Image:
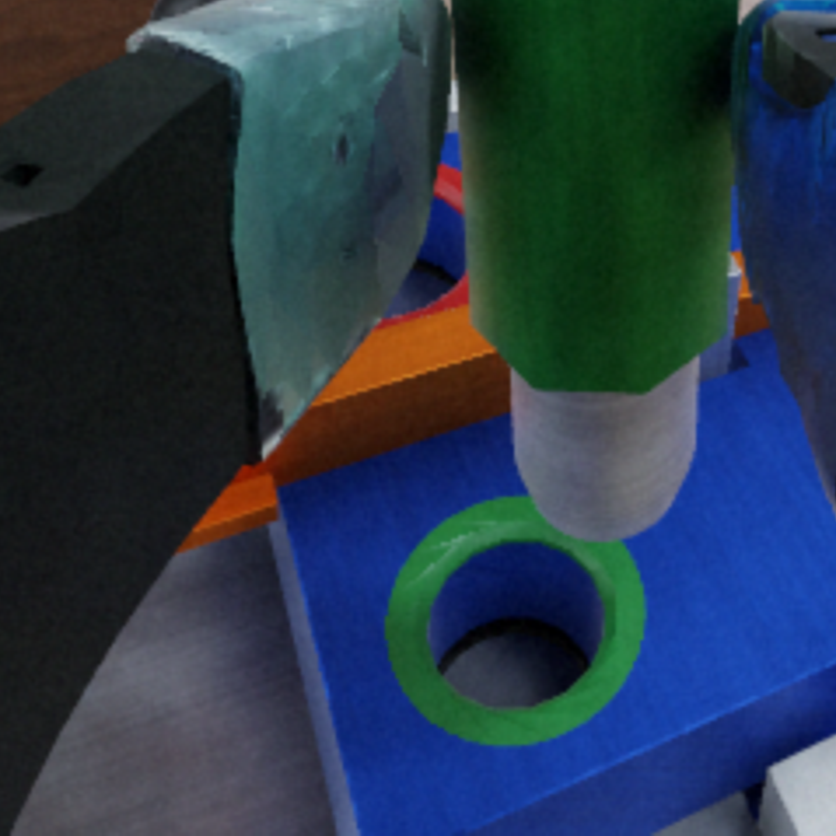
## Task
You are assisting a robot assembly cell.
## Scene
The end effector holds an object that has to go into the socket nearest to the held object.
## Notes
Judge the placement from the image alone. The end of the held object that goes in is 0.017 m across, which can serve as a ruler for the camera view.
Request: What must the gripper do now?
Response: Tilt the object's upper end 4° right, pivoting on its bottom. Shift the object 7.6 mm left and 4.7 mm away from the camera. Then slide it straight in.

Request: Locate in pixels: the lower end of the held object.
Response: (605, 473)

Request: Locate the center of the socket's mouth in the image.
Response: (517, 610)

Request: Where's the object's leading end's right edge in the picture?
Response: (684, 473)

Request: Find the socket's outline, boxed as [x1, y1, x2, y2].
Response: [421, 525, 610, 707]

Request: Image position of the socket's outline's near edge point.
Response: (507, 708)

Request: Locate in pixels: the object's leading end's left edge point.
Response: (526, 474)

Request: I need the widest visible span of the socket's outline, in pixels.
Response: 193 px

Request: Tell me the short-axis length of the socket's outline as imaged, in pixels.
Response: 178 px

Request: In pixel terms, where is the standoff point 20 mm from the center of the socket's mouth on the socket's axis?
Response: (527, 479)

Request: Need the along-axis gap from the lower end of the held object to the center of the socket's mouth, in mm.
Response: 27.3 mm

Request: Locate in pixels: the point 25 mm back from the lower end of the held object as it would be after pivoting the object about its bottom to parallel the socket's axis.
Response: (626, 277)

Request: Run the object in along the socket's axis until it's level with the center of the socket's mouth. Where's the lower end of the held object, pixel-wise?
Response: (586, 657)

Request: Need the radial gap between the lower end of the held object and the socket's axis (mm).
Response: 8.9 mm
